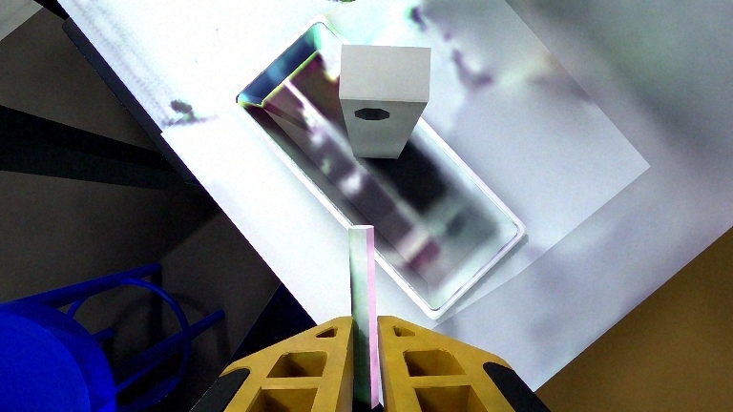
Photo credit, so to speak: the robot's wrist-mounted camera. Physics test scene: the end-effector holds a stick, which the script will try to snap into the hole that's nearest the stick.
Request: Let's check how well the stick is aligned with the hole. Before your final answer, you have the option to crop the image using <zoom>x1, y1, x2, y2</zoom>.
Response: <zoom>250, 40, 560, 350</zoom>
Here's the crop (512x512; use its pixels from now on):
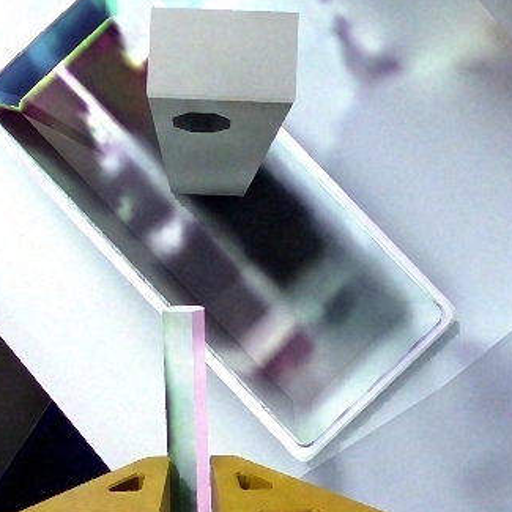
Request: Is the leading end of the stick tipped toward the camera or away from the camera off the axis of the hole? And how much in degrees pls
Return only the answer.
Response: Toward, 6.0°
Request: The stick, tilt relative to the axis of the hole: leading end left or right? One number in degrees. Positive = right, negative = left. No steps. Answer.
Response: -4.2
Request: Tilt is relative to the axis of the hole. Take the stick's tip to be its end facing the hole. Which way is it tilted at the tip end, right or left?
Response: left
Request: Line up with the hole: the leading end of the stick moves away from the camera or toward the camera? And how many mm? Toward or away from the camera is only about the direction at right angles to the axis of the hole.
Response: Toward, 2.3 mm
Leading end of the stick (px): (183,308)
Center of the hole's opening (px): (201,123)
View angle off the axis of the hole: 71.0°
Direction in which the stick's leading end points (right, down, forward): [-0.03, -1.00, -0.08]
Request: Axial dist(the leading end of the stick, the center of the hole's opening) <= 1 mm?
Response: No
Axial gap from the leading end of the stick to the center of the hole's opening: 32.9 mm
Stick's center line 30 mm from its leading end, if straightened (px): (175,477)
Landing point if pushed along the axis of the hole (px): (190,127)
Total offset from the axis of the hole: 3.0 mm
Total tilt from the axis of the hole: 7.4°
